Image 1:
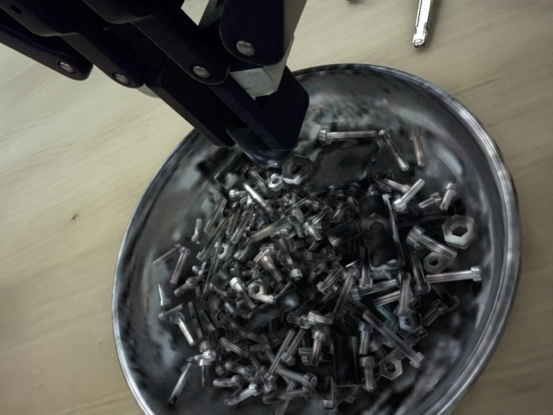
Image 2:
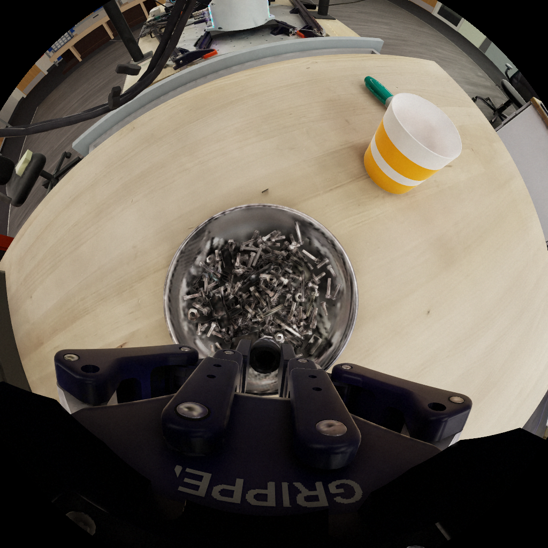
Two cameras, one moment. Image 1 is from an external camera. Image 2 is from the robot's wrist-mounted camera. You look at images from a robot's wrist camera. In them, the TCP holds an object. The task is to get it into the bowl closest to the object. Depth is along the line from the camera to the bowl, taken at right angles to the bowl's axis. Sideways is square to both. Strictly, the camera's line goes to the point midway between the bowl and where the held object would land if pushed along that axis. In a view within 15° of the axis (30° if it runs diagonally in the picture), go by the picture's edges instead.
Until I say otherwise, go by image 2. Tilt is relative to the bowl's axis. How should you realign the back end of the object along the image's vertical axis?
Tilt it up
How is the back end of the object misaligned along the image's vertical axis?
Tilted down
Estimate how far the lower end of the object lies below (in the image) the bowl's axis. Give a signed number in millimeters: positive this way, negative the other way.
+33.6
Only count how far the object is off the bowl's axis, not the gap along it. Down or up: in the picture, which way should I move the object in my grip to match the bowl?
up
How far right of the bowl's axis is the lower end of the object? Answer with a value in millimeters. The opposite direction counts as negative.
+6.7
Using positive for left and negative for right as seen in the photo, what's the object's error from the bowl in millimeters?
-6.7 mm
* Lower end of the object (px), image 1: [273, 141]
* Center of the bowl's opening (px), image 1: [274, 236]
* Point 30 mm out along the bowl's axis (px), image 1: [224, 197]
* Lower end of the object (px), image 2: [266, 351]
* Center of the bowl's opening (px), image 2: [256, 301]
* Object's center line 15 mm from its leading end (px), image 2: [264, 359]
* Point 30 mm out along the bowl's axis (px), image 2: [251, 303]
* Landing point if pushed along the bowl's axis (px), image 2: [266, 349]
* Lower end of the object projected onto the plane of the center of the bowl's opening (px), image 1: [280, 149]
